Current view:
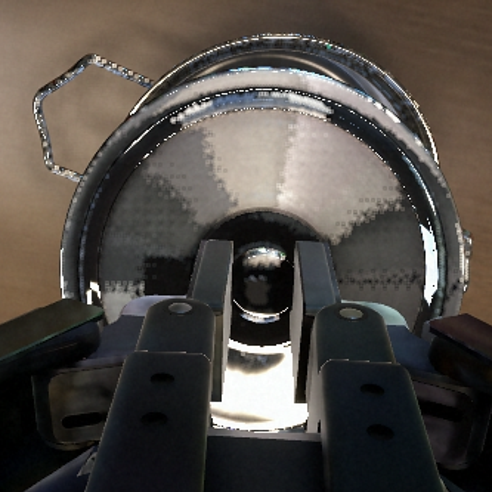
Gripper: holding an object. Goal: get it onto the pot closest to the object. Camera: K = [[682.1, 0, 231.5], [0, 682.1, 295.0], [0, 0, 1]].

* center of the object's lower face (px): x=261, y=277
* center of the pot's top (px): x=273, y=211
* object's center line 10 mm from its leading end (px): x=263, y=284
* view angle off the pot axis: 24.1°
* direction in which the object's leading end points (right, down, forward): [0.01, -0.20, 0.98]
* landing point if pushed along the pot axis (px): x=249, y=215
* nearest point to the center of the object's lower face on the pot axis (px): x=289, y=273
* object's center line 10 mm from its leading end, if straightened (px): x=265, y=297
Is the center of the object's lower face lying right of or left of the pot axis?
left
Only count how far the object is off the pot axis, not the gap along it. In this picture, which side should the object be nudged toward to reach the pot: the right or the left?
It should be nudged toward the right.
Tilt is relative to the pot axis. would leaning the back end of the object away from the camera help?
yes
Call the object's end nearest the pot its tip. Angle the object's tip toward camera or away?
toward
